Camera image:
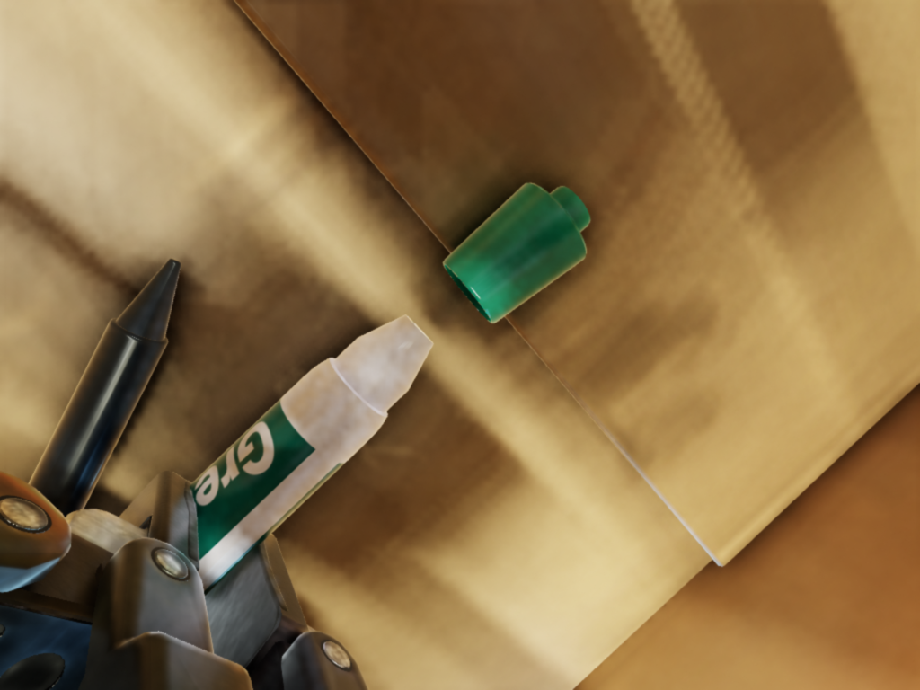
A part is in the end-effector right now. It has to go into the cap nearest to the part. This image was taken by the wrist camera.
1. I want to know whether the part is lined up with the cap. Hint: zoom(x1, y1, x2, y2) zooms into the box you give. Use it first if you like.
zoom(230, 200, 540, 510)
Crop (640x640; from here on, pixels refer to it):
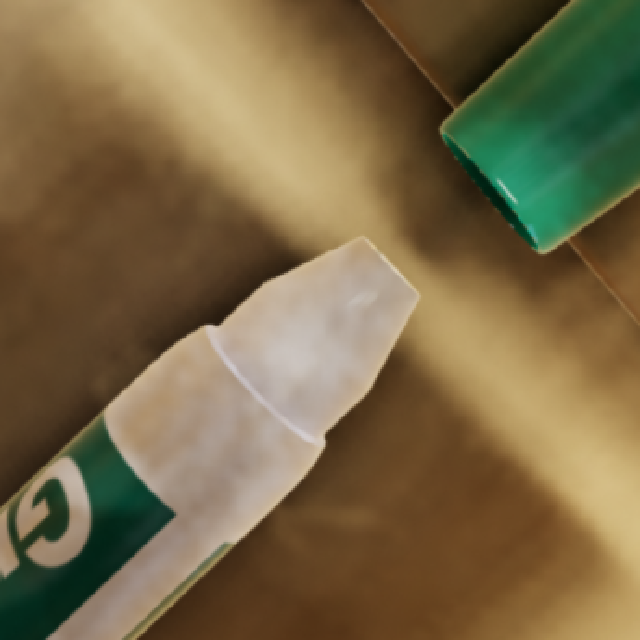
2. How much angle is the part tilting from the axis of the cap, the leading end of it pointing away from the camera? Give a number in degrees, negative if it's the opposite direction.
0
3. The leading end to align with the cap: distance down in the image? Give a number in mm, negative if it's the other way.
+0.6
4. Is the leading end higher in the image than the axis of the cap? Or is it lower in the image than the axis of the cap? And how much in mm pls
0.6 mm higher
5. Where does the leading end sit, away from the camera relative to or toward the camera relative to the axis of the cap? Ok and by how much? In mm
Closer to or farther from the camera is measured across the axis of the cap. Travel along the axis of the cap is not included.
Hard to tell from this view: somewhere between 3.0 mm toward and 7.0 mm away. I'd look again from closer, or from another side.
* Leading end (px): [391, 265]
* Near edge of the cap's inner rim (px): [495, 188]
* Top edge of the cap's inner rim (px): [442, 133]
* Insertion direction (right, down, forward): [0.77, -0.64, 0.01]
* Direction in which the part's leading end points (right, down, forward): [0.72, -0.69, 0.00]
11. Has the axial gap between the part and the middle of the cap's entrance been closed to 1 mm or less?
No
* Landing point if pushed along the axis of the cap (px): [487, 186]
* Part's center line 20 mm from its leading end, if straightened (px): [230, 399]
